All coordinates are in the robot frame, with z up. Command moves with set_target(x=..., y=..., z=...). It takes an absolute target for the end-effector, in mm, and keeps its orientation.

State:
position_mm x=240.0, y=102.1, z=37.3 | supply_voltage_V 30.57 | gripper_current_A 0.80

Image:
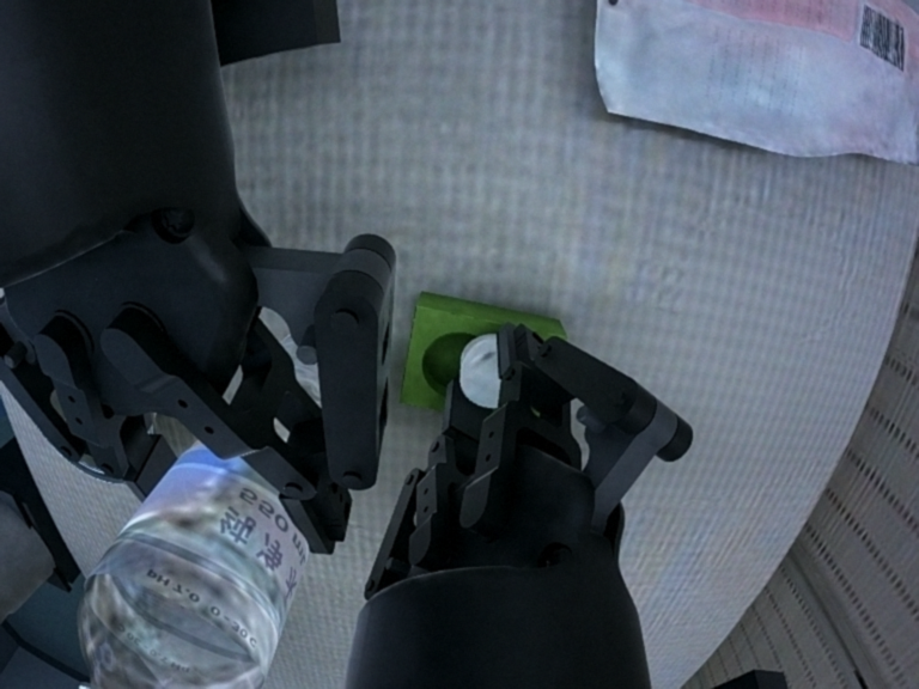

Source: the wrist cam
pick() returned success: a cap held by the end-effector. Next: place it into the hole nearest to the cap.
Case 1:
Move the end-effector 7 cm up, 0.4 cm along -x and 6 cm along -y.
set_target(x=236.0, y=42.1, z=107.3)
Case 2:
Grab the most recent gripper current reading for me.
0.80 A
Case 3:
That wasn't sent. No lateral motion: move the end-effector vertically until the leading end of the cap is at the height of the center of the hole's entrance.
set_target(x=240.0, y=102.1, z=34.1)
